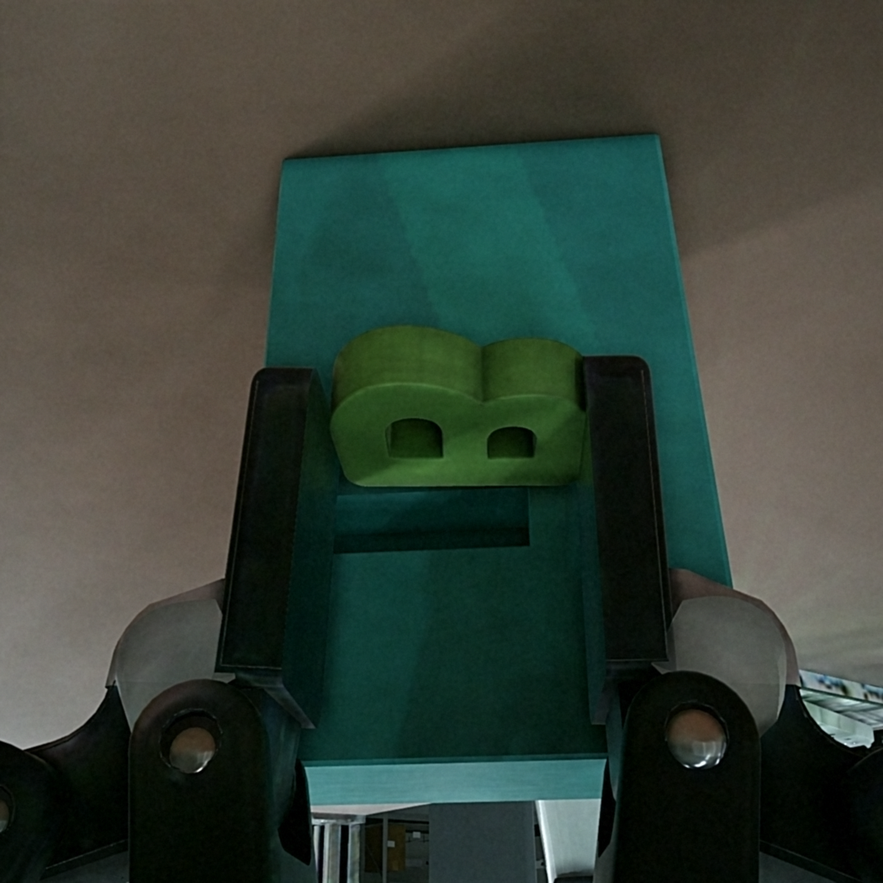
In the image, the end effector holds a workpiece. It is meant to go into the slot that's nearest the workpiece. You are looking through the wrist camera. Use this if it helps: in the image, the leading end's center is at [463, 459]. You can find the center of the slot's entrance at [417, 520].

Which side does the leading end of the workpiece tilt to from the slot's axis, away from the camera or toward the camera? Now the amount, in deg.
toward, 1 degree

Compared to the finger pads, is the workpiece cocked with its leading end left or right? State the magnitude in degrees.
left, 2 degrees

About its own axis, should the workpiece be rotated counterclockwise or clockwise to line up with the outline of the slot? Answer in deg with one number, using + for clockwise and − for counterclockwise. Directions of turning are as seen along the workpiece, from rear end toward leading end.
-1

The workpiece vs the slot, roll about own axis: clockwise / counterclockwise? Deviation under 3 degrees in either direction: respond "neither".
neither

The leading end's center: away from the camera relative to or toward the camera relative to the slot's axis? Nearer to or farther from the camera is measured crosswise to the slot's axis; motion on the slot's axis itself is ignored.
away

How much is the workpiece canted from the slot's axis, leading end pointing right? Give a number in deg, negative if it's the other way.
-4
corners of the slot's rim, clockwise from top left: [307, 497], [528, 486], [532, 545], [304, 555]
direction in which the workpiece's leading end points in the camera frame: [0.02, 0.49, 0.87]
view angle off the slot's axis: 24 degrees
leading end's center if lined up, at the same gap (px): [409, 490]
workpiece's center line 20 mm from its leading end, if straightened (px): [452, 382]
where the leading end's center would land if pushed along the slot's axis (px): [467, 491]
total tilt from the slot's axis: 4 degrees
